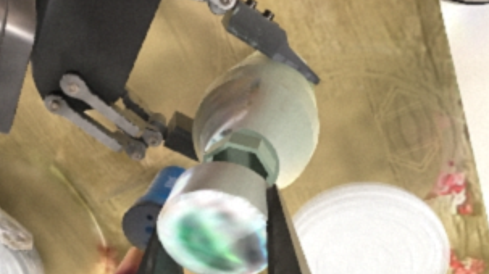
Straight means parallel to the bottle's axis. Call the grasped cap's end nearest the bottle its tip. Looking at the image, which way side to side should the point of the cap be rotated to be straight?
Right
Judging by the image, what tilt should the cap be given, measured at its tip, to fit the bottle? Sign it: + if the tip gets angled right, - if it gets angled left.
3.7°
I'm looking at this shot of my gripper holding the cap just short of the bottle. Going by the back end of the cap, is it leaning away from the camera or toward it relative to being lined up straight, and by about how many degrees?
Away from the camera, 8.6°
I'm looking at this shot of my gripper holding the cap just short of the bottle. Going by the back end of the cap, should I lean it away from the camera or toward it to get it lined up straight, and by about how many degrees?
Toward the camera, 8.6°
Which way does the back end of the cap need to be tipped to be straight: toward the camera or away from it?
The back end needs to be tipped toward the camera.
